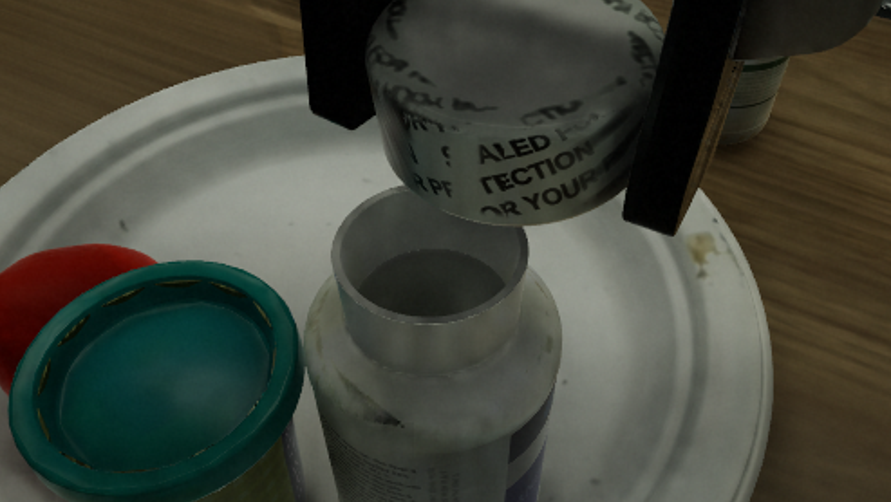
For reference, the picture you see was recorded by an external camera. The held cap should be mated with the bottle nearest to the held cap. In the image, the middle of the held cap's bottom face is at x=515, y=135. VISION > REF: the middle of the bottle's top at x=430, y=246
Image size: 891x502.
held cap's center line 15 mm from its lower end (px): x=516, y=48
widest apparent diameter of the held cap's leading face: 263 px
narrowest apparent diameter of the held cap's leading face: 173 px
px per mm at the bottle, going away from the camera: 4.6
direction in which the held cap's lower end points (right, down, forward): [0.05, 0.65, 0.76]
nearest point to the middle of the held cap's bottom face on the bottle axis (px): x=427, y=162
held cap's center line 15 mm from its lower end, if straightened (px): x=521, y=45
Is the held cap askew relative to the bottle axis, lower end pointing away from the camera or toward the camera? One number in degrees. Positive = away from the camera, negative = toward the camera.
3
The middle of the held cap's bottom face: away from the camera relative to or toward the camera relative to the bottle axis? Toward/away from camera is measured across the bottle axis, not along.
away
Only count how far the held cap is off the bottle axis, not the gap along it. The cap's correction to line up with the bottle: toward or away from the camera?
Toward
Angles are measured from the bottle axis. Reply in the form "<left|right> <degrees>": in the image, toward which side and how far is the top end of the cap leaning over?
left 3
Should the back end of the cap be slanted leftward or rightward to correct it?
It should be slanted rightward.
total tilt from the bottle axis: 4°
